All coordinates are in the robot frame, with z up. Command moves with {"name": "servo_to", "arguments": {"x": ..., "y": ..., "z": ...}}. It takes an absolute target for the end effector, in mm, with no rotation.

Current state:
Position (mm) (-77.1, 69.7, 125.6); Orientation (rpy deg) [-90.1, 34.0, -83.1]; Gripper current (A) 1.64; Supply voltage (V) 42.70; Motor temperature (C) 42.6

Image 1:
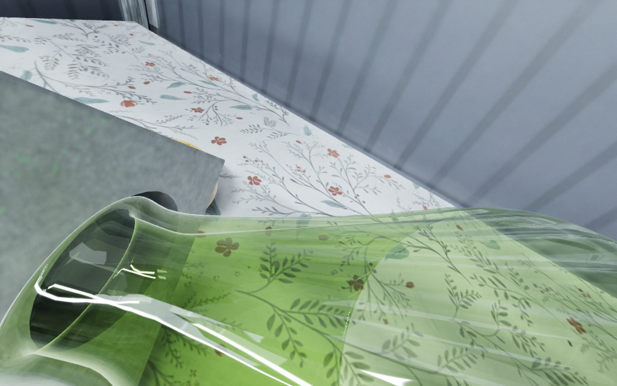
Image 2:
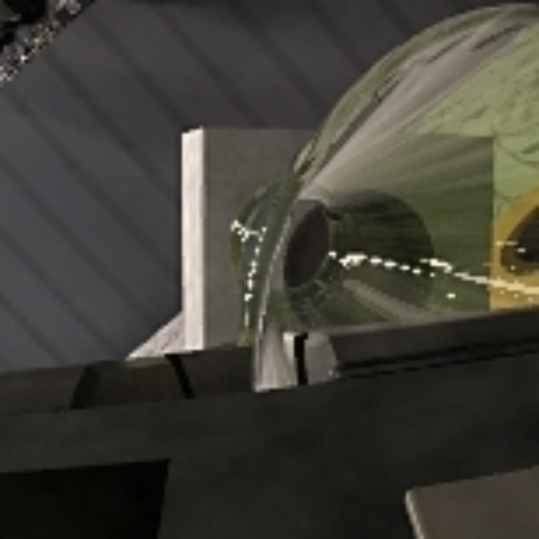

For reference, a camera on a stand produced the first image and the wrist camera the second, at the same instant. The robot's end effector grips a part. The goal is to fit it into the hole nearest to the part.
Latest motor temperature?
42.6 C
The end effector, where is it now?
(-77.1, 69.7, 125.6)
